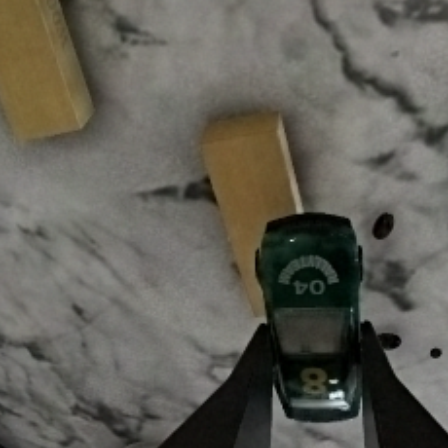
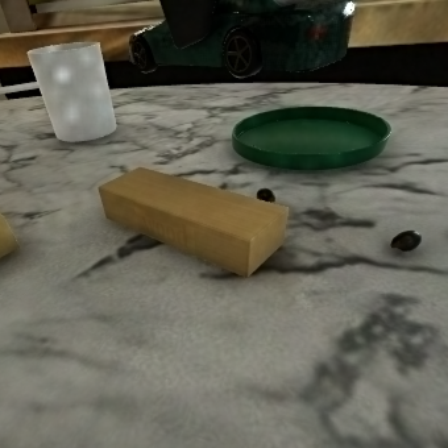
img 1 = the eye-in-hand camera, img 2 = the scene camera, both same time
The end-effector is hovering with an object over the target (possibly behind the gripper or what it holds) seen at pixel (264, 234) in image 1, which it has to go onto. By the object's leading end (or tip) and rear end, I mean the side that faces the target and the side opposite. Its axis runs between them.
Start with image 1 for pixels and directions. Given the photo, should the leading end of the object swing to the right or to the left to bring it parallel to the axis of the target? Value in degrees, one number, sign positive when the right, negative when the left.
-1.0

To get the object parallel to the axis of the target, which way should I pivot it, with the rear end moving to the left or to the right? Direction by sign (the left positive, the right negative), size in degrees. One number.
-1.0

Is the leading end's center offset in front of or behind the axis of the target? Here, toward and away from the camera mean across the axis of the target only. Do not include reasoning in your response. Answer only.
in front

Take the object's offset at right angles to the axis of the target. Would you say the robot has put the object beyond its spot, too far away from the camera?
No

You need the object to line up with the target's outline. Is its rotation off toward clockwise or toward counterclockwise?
It's off toward clockwise.

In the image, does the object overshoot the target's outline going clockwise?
Yes.

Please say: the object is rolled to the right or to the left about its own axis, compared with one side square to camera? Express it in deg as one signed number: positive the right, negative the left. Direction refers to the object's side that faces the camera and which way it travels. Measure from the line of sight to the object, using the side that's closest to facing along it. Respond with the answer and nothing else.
-5.1

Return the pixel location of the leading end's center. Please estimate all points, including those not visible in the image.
(314,303)

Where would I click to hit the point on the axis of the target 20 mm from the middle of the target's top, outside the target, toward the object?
(260,272)

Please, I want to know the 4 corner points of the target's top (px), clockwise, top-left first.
(196,142), (277,128), (321,310), (253,318)

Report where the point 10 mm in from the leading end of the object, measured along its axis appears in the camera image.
(313,327)

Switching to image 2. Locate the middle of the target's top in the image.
(183,195)

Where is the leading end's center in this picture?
(211,67)

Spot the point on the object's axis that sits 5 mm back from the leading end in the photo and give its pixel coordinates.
(210,47)

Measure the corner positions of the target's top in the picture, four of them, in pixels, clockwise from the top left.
(95,186), (139,165), (291,206), (250,242)

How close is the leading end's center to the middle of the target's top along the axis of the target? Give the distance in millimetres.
36.2 mm

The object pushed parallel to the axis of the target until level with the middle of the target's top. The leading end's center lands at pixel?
(213,180)

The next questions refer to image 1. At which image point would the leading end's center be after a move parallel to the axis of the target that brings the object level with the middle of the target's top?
(314,230)
